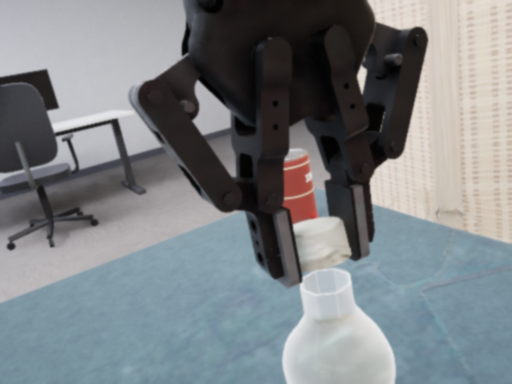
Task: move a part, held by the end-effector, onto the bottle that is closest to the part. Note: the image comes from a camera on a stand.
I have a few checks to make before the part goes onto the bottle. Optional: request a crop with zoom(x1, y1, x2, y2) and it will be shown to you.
zoom(270, 220, 390, 340)
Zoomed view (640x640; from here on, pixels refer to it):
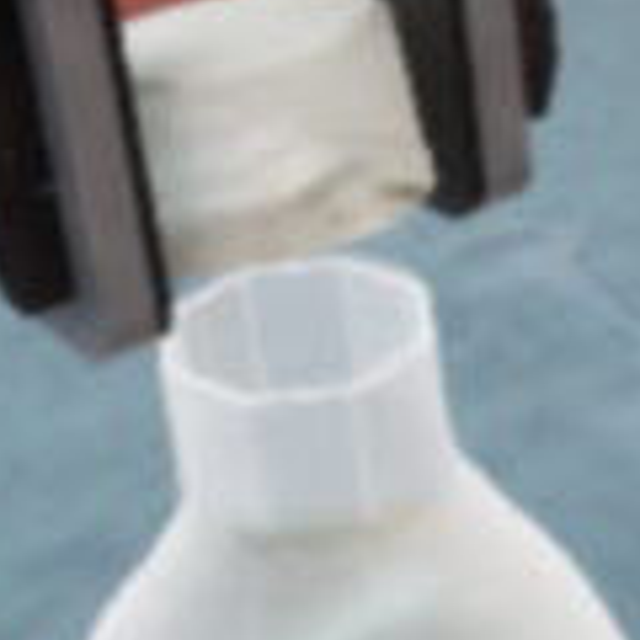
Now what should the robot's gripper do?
Tilt the part's rear end 4° to the right and 10° toward the viewer, pivoting on its leading end. Move the part 1 mm to the right and 3 mm toward the viewer. Then slide it straight on.
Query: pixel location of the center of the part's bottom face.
(259, 210)
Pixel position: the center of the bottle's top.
(295, 328)
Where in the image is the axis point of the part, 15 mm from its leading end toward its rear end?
(221, 51)
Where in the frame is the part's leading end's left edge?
(89, 246)
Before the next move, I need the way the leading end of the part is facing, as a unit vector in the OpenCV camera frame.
[0.25, 0.96, 0.12]
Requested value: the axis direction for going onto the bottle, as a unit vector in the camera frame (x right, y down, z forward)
[0.19, 0.94, 0.29]
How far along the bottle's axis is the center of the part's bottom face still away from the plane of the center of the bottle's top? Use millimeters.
11 mm
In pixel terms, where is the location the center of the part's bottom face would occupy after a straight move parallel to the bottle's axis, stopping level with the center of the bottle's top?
(276, 316)
